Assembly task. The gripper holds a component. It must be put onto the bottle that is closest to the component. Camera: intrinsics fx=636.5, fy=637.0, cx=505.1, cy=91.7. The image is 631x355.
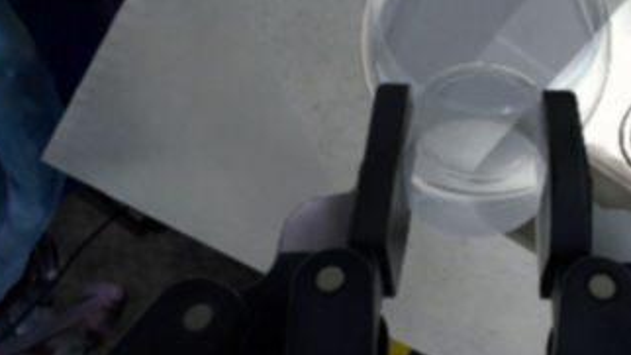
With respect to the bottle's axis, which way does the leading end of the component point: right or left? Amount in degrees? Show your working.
Leading end at [477, 131]
10 mm back along its center line: [475, 158]
If it were straight, that would be at [475, 157]
The difference has a component of 0.9 px right
At about 4.95 px/mm, that's 0.9 / 4.95 = 0.2 mm
Its back end leans asin(0.2 / 10) = 1° that way, so its leading end points left
Answer: 1° left
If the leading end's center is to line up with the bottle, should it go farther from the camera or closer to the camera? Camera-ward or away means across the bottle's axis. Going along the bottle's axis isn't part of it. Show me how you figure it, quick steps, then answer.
Leading end at [477, 131], bottle at [480, 135]
Gap along the axis ≈ 0.9 mm
Pushed straight on, it lands at [477, 128]
Its miss has a component of 6.7 px closer to the camera
Scale that way ≈ 3.91 px/mm
Offset = 6.7 / 3.91 = 1.7 mm
Answer: farther
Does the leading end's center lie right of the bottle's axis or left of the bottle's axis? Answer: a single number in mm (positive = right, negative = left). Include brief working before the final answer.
Leading end at [477, 131], bottle at [480, 135]
Gap along the axis ≈ 0.9 mm
Pushed straight on, it lands at [477, 128]
Its miss has a component of 3.7 px left
Scale that way ≈ 4.59 px/mm
Offset = 3.7 / 4.59 = 0.8 mm
Answer: -0.8
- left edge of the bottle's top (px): [404, 130]
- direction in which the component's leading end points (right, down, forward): [-0.01, -0.50, 0.87]
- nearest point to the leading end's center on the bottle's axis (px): [480, 138]
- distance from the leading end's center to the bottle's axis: 1.9 mm
